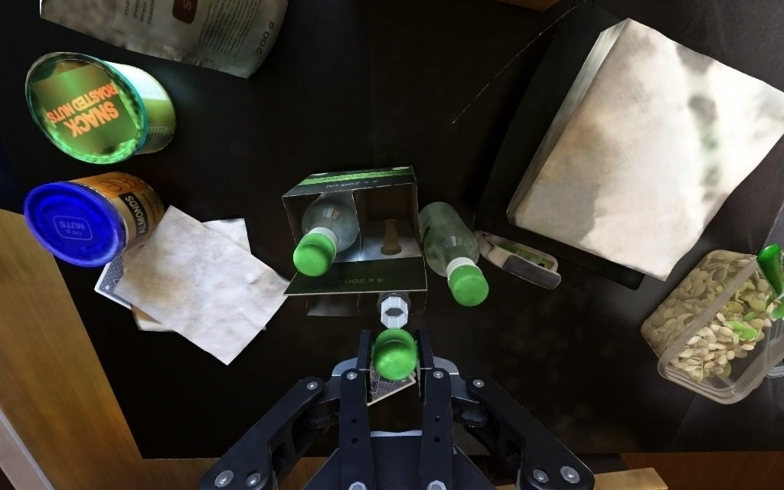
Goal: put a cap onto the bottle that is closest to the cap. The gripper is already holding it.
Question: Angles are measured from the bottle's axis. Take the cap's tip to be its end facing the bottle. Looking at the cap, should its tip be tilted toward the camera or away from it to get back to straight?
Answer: toward

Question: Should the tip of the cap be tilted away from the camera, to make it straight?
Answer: No

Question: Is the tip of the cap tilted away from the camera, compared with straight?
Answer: Yes

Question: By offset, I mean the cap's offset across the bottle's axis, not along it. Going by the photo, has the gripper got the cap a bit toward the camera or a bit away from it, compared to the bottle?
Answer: A bit toward the camera, 1.8 mm.

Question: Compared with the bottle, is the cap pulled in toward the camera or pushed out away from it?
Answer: Pulled in

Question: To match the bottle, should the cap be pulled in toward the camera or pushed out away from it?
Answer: Pushed out
